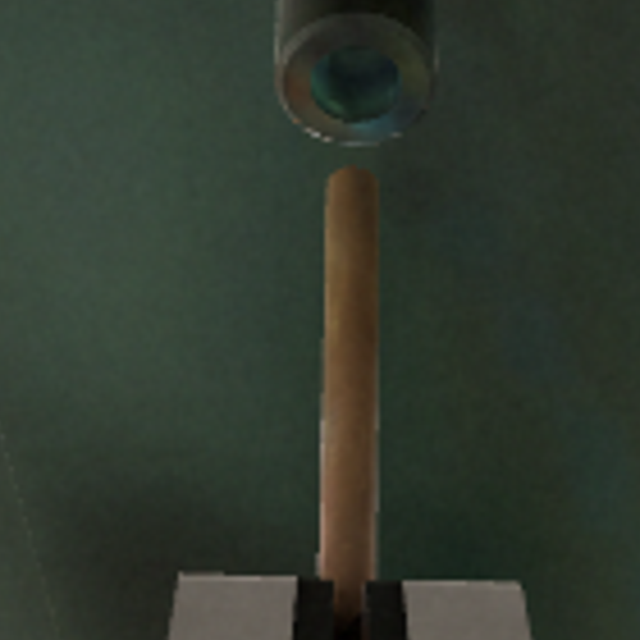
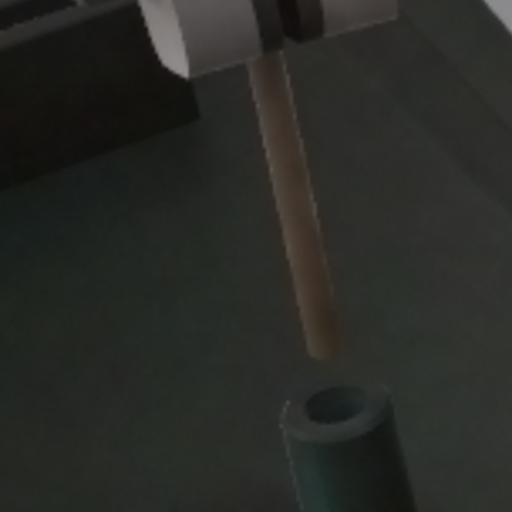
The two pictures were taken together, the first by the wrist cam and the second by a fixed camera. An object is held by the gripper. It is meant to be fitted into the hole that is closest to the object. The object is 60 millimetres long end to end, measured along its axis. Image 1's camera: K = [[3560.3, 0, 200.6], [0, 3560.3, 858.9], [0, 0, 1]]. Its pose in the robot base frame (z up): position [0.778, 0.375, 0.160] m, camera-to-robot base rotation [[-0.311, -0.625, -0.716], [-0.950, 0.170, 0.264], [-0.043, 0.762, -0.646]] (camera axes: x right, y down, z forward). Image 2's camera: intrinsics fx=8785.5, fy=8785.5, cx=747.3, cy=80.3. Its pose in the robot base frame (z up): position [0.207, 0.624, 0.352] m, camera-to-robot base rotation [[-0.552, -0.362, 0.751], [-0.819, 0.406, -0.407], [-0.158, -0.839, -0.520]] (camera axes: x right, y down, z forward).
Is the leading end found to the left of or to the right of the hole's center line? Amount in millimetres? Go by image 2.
0 mm
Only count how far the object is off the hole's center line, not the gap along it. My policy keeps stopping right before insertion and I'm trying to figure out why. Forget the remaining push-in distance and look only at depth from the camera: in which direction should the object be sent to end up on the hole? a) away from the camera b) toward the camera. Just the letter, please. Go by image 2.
a
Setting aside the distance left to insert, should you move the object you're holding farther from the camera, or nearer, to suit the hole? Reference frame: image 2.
Farther
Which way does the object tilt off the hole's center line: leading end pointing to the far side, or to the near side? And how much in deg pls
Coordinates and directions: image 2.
Far side, 1°
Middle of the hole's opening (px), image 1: (355, 84)
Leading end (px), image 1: (353, 183)
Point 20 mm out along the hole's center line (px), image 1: (348, 358)
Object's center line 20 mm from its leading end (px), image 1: (348, 473)
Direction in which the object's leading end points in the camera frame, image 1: [0.04, -0.77, 0.64]
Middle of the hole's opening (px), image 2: (335, 405)
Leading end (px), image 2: (326, 351)
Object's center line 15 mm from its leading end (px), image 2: (288, 171)
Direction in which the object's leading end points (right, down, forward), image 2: [0.15, 0.84, 0.53]
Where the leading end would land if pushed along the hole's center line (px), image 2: (341, 416)
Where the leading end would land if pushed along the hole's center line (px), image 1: (354, 111)
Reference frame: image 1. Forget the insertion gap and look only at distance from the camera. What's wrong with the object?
Too far from the camera.
